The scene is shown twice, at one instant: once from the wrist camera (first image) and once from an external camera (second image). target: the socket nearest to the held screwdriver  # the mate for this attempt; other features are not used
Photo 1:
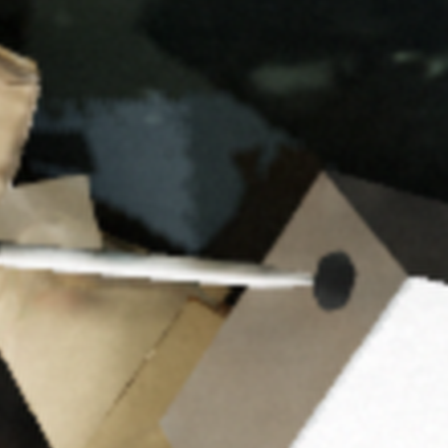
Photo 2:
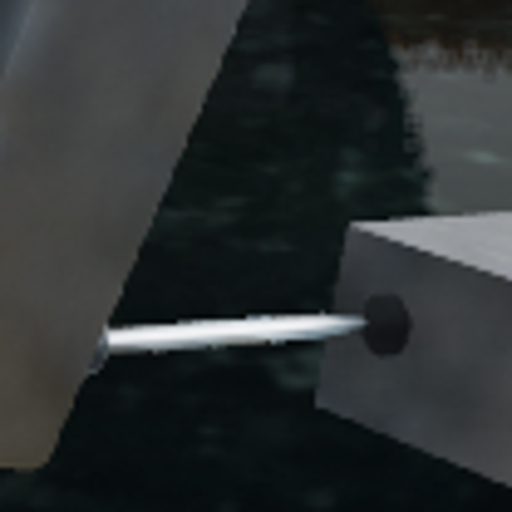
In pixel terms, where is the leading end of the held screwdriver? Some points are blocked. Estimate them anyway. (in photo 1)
[309, 279]
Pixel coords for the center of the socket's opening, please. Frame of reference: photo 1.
[333, 281]
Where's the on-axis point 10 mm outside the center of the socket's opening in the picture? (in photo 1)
[247, 261]
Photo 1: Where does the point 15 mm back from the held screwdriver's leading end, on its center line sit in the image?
[169, 267]
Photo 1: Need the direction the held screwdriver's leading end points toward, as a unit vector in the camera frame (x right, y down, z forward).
[0.82, 0.12, 0.56]
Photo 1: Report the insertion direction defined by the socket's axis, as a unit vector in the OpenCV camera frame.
[0.80, 0.22, 0.55]
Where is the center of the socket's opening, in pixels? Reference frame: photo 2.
[385, 324]
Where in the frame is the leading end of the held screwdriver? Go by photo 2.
[362, 322]
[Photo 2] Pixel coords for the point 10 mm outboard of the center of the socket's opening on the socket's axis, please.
[301, 334]
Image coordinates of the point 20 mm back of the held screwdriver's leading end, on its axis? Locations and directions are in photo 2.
[203, 335]
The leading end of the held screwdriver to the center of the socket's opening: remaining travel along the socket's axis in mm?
3 mm
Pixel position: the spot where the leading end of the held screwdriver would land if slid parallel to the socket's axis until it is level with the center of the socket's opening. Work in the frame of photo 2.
[387, 319]
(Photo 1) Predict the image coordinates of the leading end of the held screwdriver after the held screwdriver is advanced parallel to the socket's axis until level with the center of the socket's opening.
[335, 285]
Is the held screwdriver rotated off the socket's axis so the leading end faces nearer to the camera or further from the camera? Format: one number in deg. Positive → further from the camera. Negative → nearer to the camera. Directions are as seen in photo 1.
0
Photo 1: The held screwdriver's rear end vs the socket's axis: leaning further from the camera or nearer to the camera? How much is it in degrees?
0°
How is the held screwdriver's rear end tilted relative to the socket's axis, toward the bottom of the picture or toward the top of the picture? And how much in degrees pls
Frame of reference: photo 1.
6° down
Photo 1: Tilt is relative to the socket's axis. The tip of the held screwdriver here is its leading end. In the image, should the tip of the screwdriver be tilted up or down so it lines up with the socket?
down
